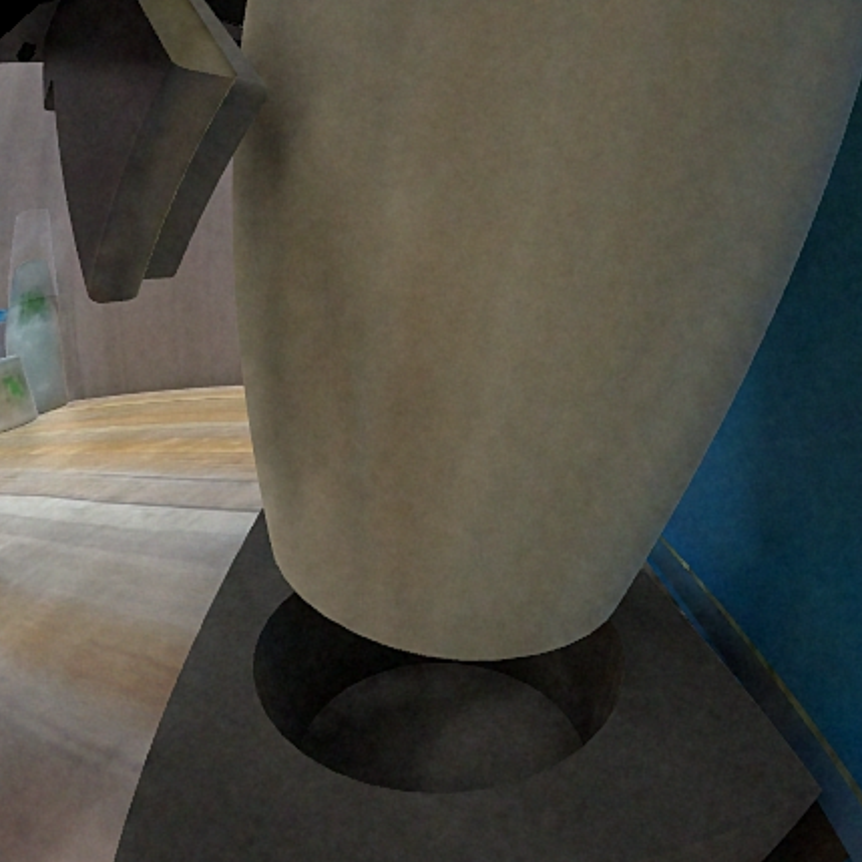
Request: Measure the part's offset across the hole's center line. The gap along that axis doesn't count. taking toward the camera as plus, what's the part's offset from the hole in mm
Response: -2.1 mm
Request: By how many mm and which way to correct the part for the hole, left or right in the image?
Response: 1.9 mm left
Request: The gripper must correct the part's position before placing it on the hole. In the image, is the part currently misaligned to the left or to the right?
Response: To the right
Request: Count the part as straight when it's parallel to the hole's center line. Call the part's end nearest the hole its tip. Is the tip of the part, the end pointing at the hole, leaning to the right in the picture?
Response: No
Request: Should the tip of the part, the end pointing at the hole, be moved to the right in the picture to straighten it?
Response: Yes
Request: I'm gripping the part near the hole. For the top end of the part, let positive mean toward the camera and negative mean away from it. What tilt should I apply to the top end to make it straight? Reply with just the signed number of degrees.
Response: -5
